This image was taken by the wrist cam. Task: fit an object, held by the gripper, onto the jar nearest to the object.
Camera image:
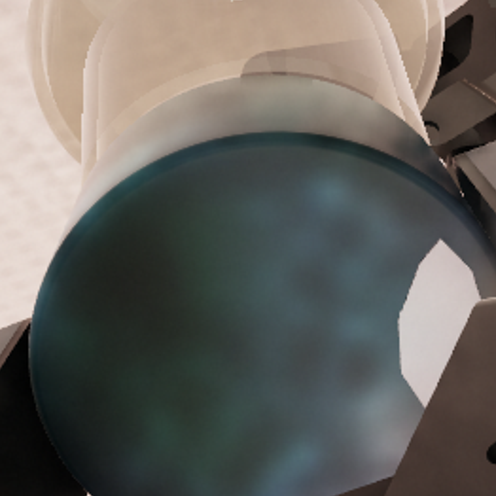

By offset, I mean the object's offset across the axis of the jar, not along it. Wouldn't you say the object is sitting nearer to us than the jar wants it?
No
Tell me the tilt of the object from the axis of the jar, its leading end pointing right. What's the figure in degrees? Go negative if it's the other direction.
+1.7
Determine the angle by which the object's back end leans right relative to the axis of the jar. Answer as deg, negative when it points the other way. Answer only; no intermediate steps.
-1.7
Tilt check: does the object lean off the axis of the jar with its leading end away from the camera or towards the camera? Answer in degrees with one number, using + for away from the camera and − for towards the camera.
+26.3
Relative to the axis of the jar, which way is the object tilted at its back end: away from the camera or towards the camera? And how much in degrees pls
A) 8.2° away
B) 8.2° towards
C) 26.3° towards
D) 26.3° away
C
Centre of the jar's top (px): [258, 196]
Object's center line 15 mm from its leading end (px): [272, 320]
